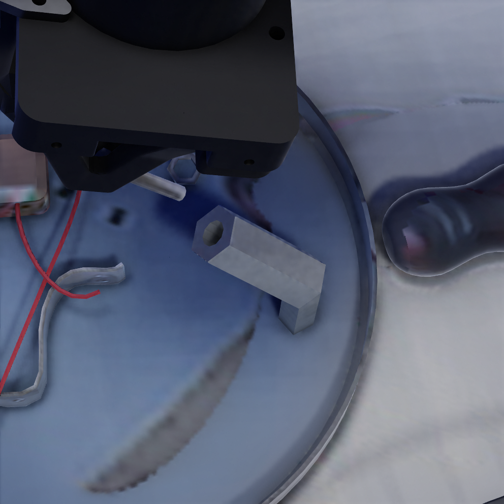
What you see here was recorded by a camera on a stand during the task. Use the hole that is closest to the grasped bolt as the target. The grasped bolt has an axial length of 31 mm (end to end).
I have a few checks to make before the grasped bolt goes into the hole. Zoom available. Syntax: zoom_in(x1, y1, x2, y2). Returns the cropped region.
zoom_in(120, 150, 260, 290)
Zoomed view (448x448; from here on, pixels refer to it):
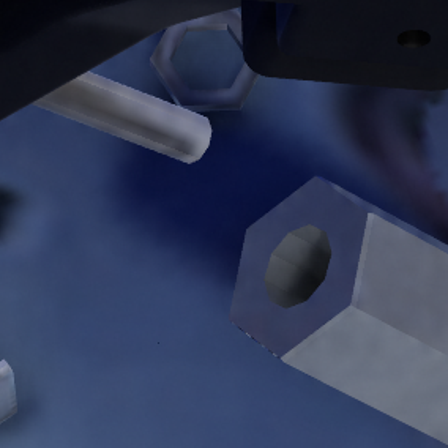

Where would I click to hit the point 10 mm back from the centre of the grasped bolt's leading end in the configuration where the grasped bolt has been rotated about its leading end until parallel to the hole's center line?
(119, 99)

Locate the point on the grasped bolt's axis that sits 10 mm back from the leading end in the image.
(113, 108)

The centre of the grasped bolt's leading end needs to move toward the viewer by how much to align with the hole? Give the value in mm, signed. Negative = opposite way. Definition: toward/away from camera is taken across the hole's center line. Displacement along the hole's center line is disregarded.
7

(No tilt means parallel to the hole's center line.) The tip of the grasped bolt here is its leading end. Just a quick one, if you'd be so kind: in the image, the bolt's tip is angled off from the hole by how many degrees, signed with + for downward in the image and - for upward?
-5.7°

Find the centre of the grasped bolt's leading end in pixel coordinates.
(194, 139)

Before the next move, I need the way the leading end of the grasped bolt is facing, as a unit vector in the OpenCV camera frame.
[0.71, 0.26, 0.65]

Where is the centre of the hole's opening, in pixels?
(297, 266)

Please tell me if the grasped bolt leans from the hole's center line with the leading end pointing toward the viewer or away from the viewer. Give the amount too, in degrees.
1.1° toward

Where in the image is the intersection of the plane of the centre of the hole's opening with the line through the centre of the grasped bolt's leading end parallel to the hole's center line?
(285, 187)

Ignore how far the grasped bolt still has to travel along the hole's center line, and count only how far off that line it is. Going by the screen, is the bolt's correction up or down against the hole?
The correction is down on the screen.
